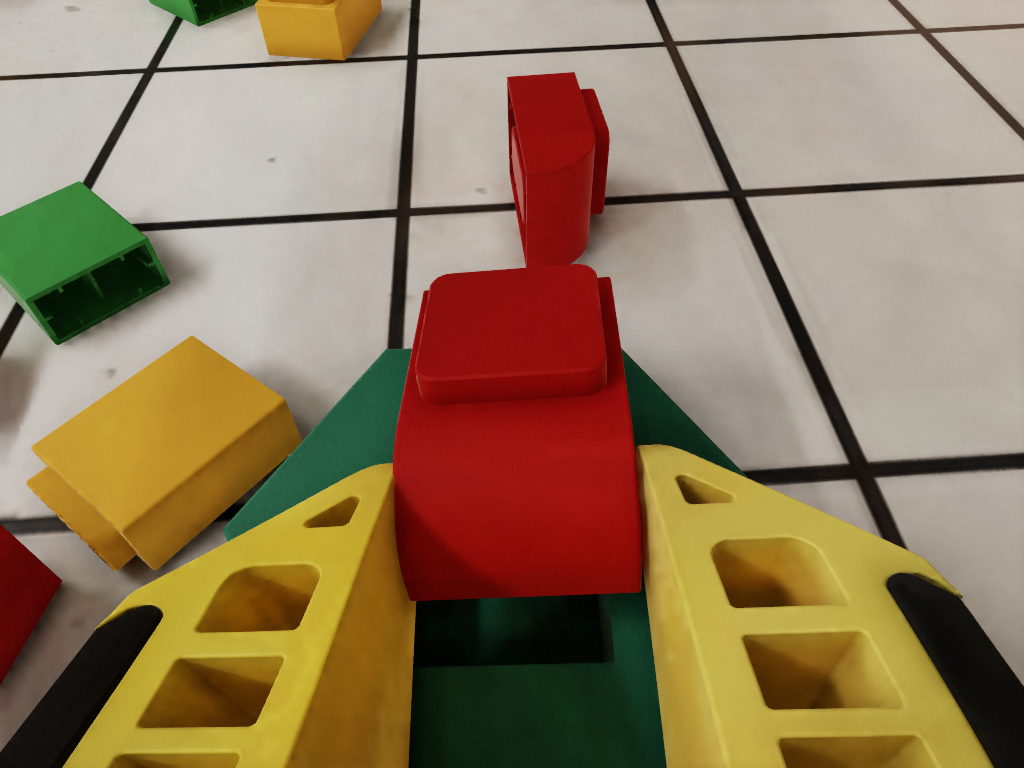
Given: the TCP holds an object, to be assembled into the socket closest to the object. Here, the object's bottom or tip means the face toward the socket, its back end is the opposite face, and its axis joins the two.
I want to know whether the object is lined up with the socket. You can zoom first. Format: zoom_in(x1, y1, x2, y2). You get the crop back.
zoom_in(250, 228, 790, 768)
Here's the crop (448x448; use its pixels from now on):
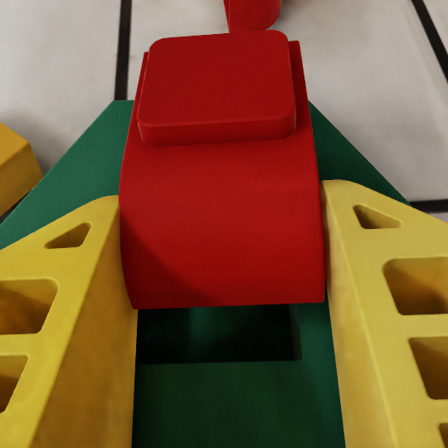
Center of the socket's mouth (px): (209, 242)
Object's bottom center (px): (228, 197)
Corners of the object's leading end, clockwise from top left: (158, 122), (300, 113), (324, 302), (131, 309)
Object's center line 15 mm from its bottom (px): (220, 140)
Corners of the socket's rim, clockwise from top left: (137, 151), (279, 147), (302, 360), (118, 364)
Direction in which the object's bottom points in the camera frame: [0.10, 0.75, 0.65]
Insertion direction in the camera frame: [0.02, 0.65, 0.76]
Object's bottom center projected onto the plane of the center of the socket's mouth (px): (228, 228)
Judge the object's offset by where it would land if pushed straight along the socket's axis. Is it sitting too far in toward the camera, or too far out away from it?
Too far out away from it
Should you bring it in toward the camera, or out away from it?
In toward the camera
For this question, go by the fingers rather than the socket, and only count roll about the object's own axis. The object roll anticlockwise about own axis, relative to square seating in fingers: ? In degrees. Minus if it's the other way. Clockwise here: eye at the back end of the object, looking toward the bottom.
0
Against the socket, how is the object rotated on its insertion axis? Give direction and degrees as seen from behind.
Clockwise 2°
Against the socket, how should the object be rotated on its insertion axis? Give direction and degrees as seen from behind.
Anticlockwise 2°
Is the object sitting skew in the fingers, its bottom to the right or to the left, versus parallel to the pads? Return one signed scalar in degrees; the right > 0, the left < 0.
0
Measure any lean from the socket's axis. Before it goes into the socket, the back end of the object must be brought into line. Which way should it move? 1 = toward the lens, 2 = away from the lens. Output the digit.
1
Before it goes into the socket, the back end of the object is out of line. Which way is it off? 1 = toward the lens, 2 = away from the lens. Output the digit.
2
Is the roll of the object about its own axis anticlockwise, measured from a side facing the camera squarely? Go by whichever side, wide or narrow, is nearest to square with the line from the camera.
No
